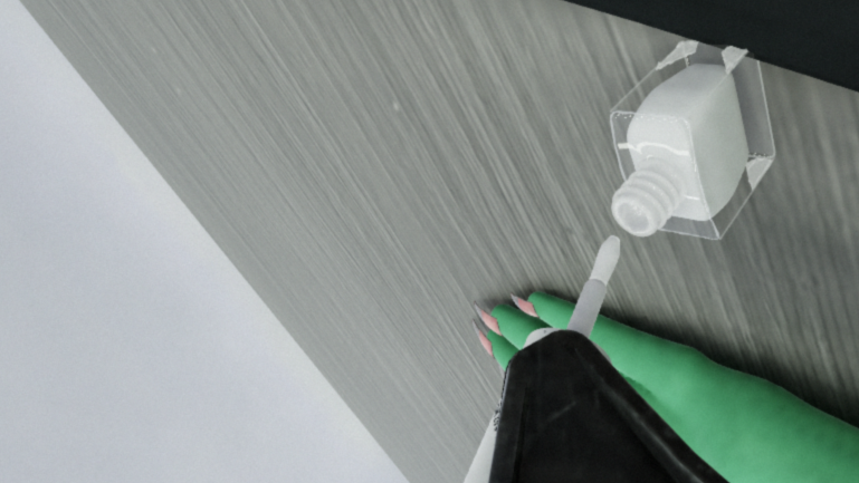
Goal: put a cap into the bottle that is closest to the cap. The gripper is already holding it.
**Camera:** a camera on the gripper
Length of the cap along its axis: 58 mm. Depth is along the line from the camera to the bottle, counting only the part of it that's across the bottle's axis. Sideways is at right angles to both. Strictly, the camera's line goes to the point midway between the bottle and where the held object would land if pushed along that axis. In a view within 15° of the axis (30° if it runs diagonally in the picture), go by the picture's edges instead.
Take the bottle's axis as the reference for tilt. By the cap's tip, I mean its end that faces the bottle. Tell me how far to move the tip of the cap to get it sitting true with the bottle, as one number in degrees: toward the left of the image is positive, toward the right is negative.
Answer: -15°
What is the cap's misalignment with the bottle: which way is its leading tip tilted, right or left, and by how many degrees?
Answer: Left, 15 degrees
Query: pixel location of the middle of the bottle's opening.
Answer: (632, 218)
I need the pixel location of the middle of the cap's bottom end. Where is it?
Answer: (614, 239)
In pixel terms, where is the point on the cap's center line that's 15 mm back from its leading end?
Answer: (591, 299)
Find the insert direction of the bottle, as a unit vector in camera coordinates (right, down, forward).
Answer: [0.53, -0.63, 0.56]
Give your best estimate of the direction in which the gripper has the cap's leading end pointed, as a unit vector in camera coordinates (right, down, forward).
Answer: [0.29, -0.74, 0.61]
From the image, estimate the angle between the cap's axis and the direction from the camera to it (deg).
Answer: 53
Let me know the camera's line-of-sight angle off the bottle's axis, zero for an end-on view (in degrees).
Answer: 54
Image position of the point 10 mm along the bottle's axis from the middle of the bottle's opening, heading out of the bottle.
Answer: (605, 250)
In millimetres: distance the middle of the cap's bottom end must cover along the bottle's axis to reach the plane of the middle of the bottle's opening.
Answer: 6.5 mm
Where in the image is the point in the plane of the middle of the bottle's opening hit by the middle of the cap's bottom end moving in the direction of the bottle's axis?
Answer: (632, 218)
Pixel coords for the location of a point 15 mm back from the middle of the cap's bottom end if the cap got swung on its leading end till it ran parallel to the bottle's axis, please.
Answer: (571, 291)
